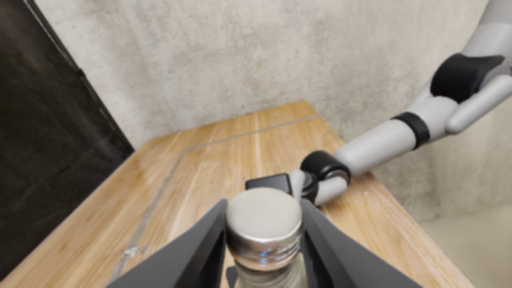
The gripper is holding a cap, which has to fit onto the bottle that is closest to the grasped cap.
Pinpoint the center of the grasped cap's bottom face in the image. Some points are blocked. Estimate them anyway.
(263, 235)
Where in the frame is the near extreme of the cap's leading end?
(275, 269)
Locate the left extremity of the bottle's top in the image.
(232, 255)
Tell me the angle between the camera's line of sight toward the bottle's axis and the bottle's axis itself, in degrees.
42°
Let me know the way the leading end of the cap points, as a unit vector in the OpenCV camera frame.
[0.01, 0.90, 0.43]
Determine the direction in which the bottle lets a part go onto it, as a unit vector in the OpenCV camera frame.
[0.25, 0.87, 0.42]
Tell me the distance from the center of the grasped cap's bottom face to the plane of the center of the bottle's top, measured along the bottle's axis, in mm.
10 mm
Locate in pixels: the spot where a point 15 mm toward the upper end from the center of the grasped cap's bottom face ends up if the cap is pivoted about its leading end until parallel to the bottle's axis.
(256, 213)
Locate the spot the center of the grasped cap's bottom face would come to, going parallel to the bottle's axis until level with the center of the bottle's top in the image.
(268, 248)
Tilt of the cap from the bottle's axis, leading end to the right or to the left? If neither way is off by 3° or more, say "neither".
left
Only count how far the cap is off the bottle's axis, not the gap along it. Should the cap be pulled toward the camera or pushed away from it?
pushed
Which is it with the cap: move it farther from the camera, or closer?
Move it farther from the camera, 5 mm.
